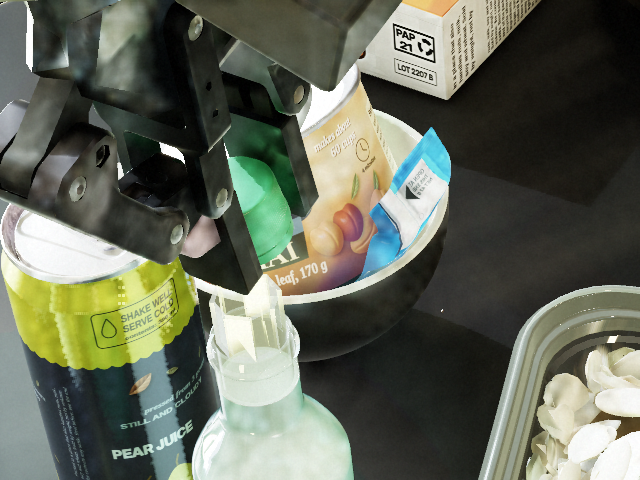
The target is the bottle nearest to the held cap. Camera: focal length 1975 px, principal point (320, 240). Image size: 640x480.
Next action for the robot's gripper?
Swing the held cap's back end 11° right and 4° away from the camera, pivoting on its lower end. Move the held cap 4 mm left and 5 mm toward the camera. Then push it straight on.
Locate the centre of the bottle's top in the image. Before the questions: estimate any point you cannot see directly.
(245, 296)
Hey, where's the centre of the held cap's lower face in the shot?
(251, 236)
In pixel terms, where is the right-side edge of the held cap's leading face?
(293, 223)
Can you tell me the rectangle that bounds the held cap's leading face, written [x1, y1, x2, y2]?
[208, 203, 293, 269]
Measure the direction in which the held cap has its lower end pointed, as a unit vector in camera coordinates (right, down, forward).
[0.27, 0.66, 0.71]
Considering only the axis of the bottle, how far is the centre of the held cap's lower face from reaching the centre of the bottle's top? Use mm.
17 mm
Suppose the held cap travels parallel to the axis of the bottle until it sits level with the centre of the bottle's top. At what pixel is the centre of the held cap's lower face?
(258, 281)
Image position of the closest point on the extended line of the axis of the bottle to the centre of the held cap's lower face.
(237, 250)
